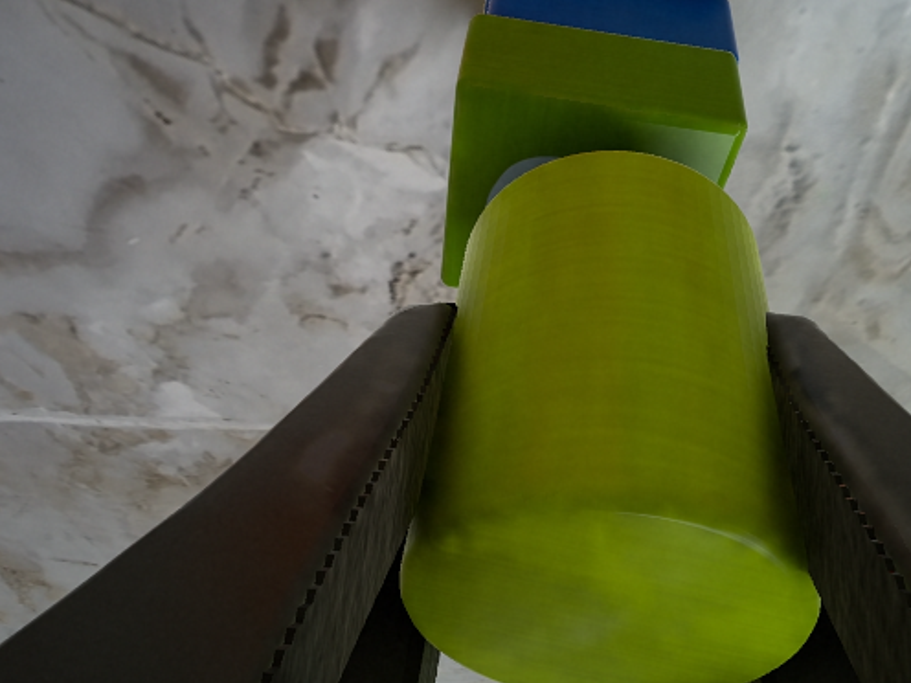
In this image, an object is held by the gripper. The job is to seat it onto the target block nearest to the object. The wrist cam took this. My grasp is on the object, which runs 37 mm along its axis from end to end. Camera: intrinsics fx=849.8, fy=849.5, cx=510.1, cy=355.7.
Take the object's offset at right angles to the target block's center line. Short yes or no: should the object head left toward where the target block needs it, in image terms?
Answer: Yes
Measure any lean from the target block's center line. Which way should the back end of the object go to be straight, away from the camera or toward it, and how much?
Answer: Away from the camera, 5 degrees.
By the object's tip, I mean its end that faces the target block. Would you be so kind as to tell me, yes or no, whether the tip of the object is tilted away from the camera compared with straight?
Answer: Yes
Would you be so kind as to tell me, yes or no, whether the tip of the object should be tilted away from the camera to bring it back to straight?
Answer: No
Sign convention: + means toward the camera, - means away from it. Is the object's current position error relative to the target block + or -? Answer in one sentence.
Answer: The error is +.
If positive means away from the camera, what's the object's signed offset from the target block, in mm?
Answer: -1.7 mm
